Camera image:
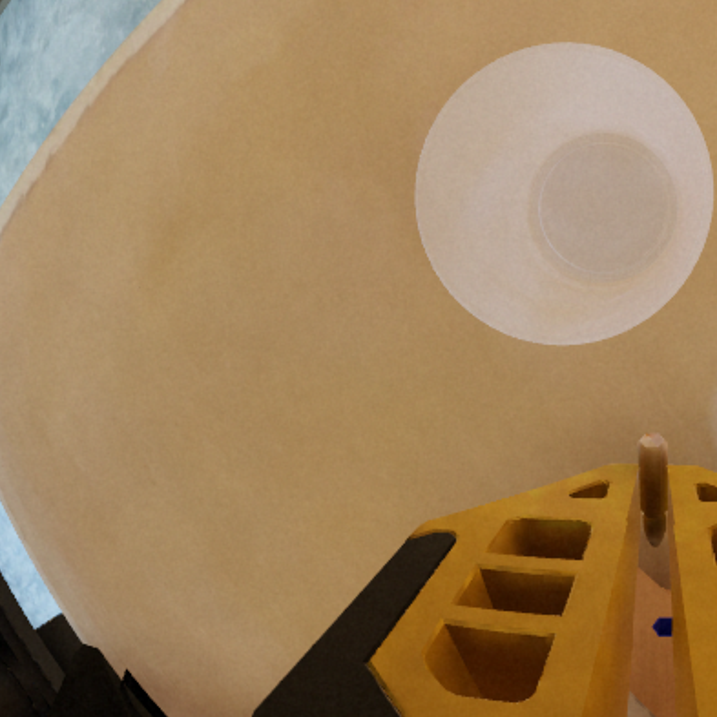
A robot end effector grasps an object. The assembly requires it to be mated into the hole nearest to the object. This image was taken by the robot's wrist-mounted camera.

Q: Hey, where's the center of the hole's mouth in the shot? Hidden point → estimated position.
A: (665, 626)

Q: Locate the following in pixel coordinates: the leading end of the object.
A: (655, 543)

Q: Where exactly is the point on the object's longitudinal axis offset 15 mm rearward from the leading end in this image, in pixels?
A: (653, 486)

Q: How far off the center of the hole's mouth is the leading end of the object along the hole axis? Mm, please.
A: 34.2 mm

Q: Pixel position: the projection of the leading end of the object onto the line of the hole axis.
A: (668, 530)

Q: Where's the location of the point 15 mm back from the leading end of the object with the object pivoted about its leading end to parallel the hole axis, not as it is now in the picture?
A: (655, 485)

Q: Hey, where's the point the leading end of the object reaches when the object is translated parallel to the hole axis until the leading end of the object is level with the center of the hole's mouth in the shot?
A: (654, 638)

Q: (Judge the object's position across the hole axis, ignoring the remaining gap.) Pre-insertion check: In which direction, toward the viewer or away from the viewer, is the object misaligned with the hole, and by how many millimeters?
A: Toward the viewer, 3.2 mm

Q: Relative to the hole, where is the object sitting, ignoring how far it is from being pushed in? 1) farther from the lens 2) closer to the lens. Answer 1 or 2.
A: 2

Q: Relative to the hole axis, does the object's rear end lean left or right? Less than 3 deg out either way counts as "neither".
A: neither

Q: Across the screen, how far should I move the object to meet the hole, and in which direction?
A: 2.2 mm to the right

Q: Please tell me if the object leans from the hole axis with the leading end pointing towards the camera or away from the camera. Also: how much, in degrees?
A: 1 deg away

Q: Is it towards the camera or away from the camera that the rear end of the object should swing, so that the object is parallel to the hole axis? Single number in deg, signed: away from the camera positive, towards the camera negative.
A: 1
